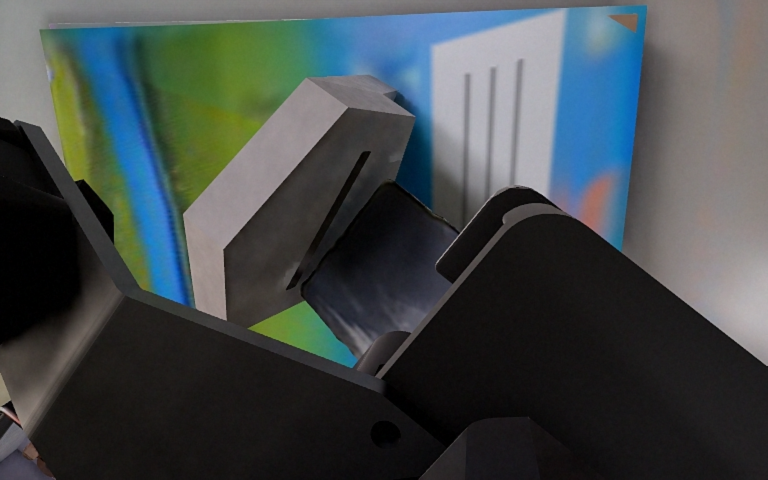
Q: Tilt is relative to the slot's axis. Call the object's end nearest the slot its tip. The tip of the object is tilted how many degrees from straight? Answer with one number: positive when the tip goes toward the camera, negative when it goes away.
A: +3°
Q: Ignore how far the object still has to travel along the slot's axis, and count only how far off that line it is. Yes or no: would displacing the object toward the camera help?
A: Yes
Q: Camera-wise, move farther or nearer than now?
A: Nearer
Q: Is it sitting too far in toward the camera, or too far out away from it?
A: Too far out away from it
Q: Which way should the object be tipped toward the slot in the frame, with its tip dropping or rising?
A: dropping
